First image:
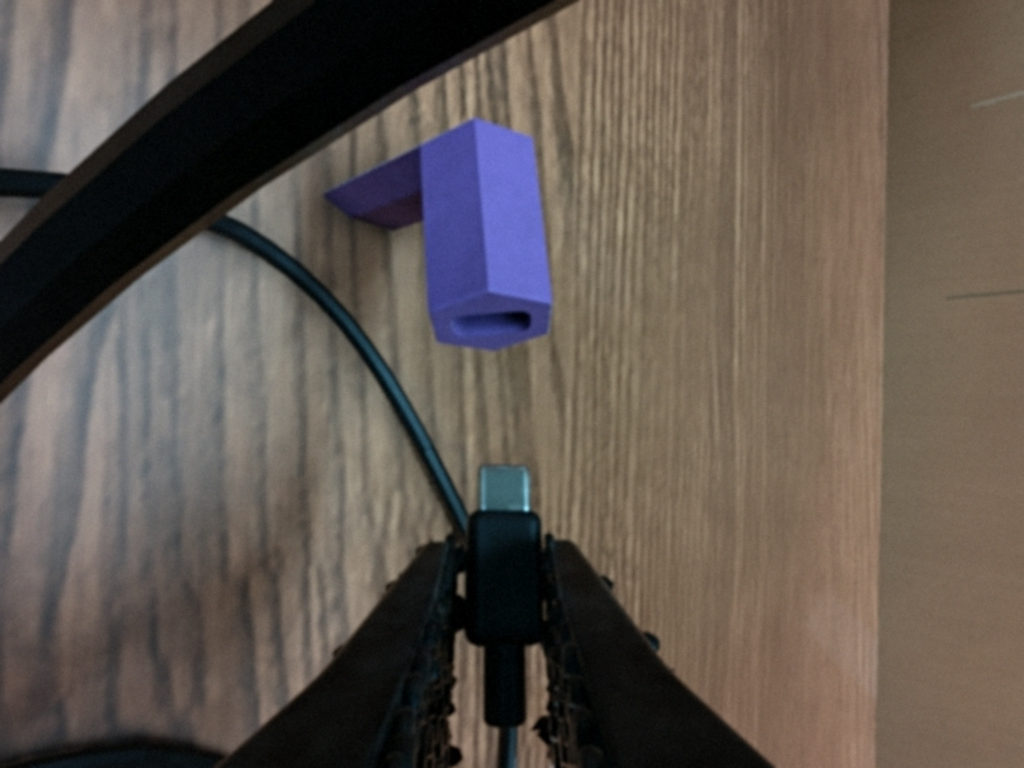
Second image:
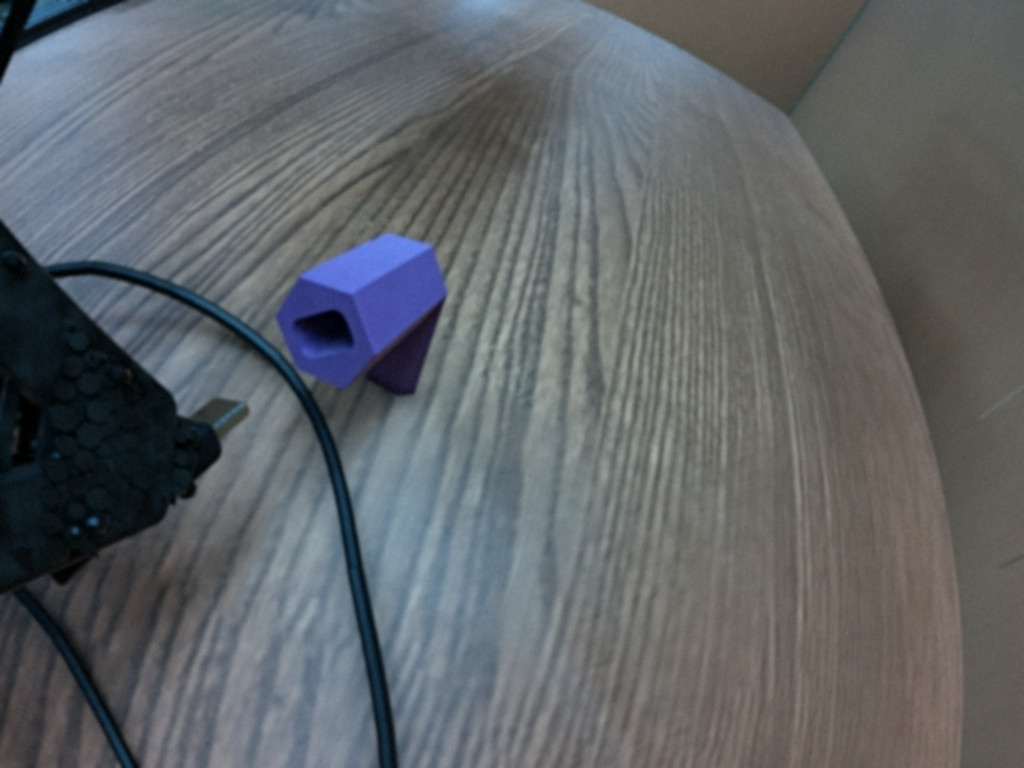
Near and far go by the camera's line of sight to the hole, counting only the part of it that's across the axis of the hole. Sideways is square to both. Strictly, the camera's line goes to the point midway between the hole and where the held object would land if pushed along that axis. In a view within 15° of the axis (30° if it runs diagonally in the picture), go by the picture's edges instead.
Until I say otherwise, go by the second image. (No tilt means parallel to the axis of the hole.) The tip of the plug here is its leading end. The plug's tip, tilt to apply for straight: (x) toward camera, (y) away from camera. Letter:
y

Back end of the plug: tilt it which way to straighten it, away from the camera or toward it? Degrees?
Toward the camera, 4°

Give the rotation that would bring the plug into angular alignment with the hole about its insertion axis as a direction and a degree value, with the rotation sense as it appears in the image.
anticlockwise 11 deg
